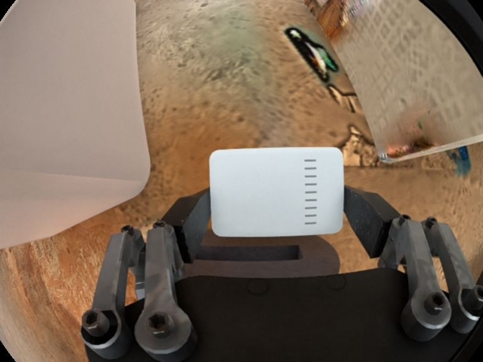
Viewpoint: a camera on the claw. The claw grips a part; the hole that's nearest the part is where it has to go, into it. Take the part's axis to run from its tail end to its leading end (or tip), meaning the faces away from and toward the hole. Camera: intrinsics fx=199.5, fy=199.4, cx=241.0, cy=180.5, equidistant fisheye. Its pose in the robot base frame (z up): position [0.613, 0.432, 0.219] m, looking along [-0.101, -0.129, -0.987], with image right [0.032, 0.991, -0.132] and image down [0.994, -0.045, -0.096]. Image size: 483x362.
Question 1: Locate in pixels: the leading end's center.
[277, 232]

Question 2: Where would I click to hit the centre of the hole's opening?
[243, 253]

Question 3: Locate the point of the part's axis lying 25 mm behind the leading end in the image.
[277, 193]

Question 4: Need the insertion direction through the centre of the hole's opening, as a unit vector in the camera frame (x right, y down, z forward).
[0.06, 0.99, 0.10]

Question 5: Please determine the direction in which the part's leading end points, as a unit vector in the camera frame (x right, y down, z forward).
[0.03, 1.00, 0.03]

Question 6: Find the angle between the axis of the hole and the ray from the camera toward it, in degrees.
63.5 degrees

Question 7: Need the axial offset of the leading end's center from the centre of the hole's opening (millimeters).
18.2 mm

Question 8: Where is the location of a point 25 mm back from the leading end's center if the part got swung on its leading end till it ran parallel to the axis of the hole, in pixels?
[276, 193]

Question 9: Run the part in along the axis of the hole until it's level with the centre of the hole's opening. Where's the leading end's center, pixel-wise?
[277, 257]

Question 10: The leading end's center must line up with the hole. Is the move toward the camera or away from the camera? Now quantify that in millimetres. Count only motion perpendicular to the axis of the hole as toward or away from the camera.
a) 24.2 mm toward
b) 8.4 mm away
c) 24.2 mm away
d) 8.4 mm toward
b

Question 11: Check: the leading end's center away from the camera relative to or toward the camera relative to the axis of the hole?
toward

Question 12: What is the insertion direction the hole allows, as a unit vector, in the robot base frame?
[0.98, 0.00, -0.20]

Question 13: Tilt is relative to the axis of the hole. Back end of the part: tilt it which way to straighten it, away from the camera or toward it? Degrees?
Toward the camera, 4.2°

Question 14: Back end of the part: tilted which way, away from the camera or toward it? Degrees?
Away from the camera, 4.2°

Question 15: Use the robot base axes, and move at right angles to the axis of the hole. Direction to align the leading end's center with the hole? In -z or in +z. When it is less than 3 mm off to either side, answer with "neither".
-z

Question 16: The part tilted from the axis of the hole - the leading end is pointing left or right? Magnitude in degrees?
left, 1.4 degrees

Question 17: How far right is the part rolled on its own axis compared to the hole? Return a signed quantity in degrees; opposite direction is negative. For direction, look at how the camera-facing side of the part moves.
0.9

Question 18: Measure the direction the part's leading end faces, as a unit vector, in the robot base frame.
[0.99, -0.02, -0.13]

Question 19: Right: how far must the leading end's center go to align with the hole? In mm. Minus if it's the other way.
-23.5

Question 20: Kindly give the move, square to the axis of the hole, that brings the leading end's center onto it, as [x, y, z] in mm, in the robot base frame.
[-1.4, -23.9, -7.1]
